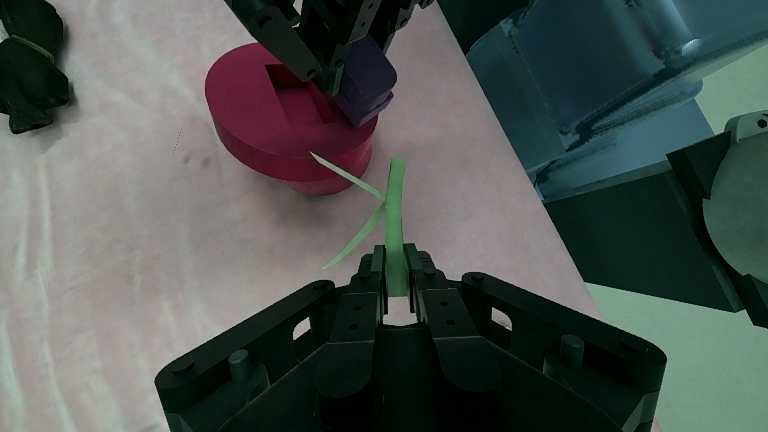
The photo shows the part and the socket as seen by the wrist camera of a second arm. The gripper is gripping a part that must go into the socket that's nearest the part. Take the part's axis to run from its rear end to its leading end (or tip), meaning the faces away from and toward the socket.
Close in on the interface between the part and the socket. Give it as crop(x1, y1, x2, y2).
crop(170, 0, 440, 270)
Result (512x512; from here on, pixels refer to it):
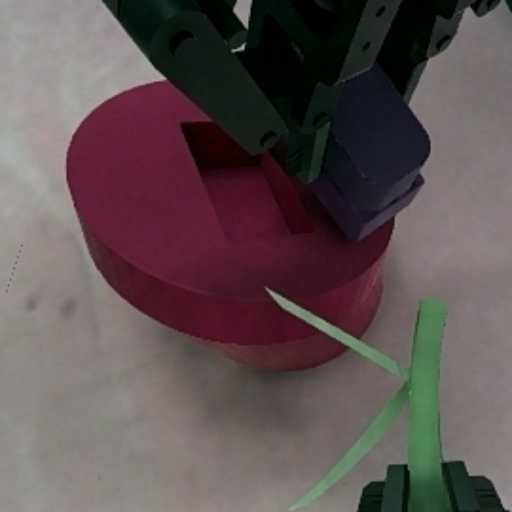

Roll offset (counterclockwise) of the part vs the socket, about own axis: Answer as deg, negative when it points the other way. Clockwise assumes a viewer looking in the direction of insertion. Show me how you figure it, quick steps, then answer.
Across its leading end, its midline runs from (282, 87) to (383, 223)
Matched to the socket, that would run from (309, 77) to (358, 234)
So it's rolled about 21° counterclockwise
Answer: 21

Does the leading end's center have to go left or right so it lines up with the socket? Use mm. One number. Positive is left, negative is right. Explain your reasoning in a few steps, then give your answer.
Leading end at (333, 156), socket at (246, 176)
Gap along the axis ≈ 19.2 mm
Pushed straight in, it lands at (326, 196)
Its miss has a component of 82.1 px right
Scale that way ≈ 2.52 px/mm
Offset = 82.1 / 2.52 = 32.6 mm
Answer: 32.6

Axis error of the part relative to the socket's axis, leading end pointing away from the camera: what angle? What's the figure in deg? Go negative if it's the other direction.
25

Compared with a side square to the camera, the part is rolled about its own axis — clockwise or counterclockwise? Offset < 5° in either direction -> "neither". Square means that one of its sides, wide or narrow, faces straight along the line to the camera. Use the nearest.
Clockwise

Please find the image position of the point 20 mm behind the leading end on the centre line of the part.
(342, 127)

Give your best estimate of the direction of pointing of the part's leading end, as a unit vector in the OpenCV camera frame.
[-0.28, 0.04, 0.96]

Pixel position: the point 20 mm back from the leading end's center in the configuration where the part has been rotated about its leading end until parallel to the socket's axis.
(343, 108)
